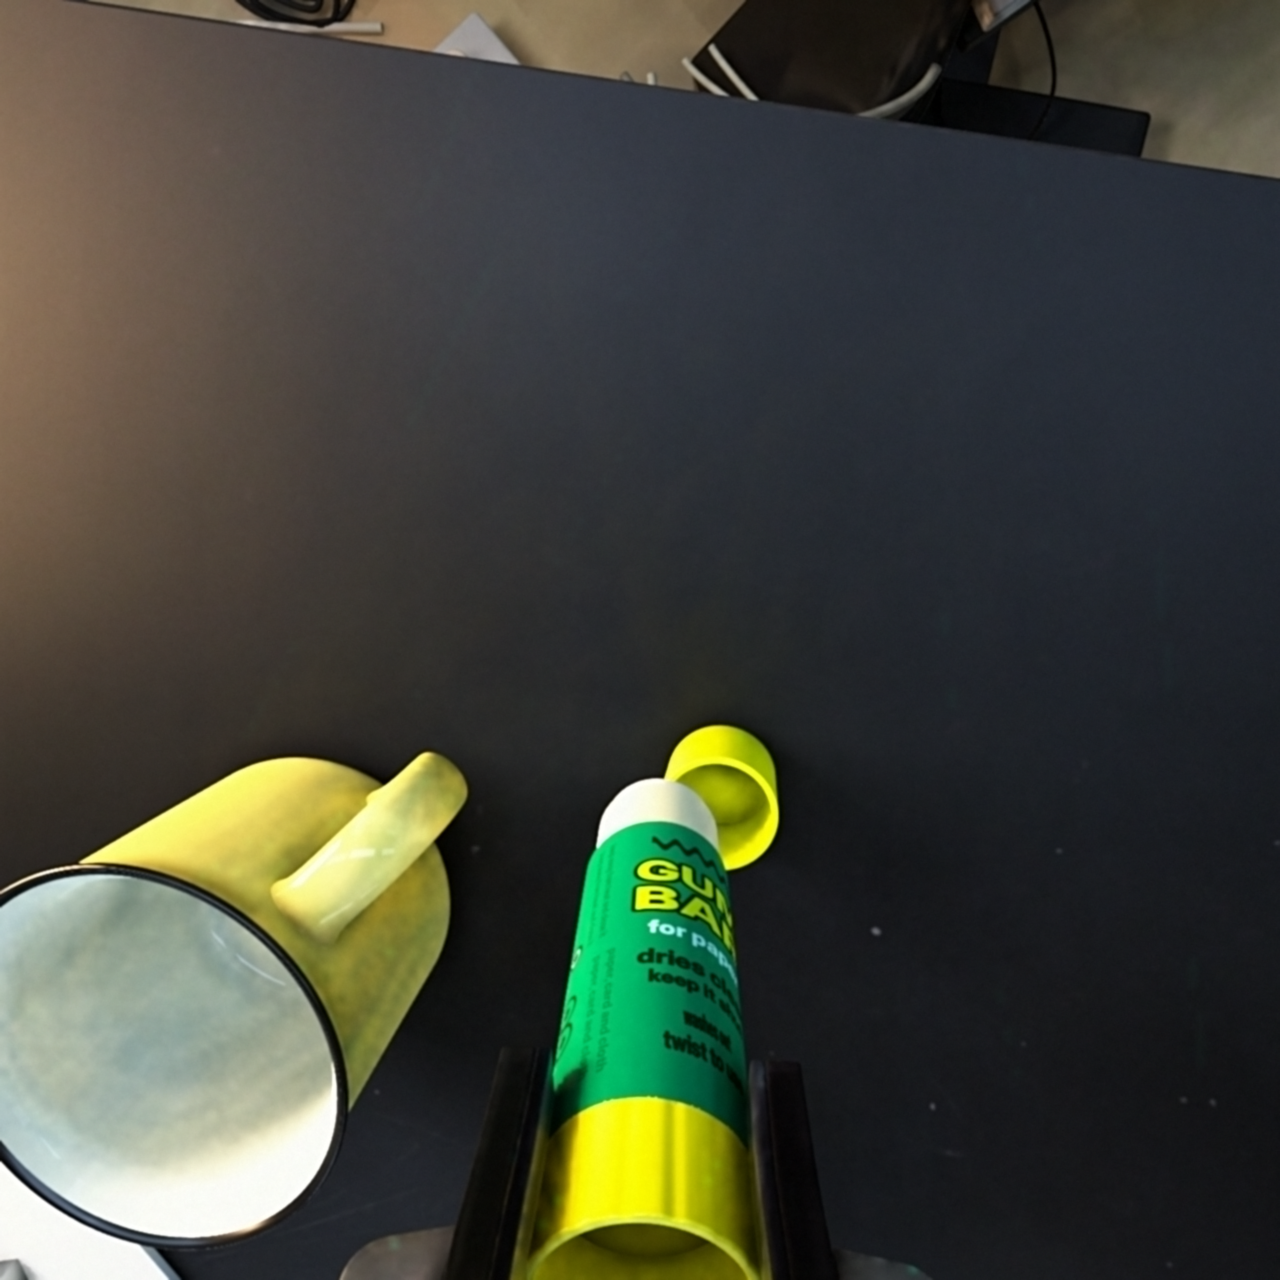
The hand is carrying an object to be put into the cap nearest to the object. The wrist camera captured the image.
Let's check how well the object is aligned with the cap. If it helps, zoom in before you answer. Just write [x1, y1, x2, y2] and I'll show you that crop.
[300, 660, 910, 1270]
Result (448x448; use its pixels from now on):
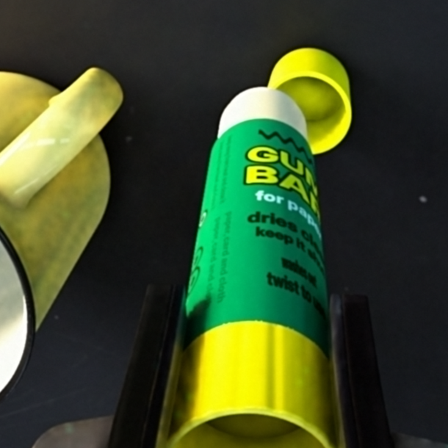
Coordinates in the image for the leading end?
[263, 121]
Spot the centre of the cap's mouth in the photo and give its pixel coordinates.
[306, 113]
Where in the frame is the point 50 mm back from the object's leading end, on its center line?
[259, 225]
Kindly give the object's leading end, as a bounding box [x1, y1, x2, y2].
[224, 86, 302, 154]
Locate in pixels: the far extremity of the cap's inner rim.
[299, 149]
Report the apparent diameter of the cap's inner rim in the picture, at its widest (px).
80 px
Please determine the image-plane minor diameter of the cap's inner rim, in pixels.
73 px
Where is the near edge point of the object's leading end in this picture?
[269, 86]
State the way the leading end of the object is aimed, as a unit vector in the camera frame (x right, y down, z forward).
[0.04, -0.32, 0.95]
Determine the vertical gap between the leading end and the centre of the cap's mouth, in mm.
18.4 mm
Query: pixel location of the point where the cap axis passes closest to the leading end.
[303, 136]
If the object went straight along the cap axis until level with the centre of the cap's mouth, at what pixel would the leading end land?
[269, 99]
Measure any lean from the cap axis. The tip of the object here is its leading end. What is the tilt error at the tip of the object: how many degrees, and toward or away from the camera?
6° toward the camera
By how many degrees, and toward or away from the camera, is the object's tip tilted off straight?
6 degrees, toward the camera.
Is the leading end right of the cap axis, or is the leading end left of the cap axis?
Left
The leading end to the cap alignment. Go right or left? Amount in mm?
Right, 13.5 mm
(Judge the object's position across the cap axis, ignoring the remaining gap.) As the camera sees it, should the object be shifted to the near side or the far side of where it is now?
the far side
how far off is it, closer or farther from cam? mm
closer, 2.4 mm
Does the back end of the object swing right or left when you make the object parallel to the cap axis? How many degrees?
Left, 6°
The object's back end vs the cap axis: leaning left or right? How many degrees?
Right, 6°
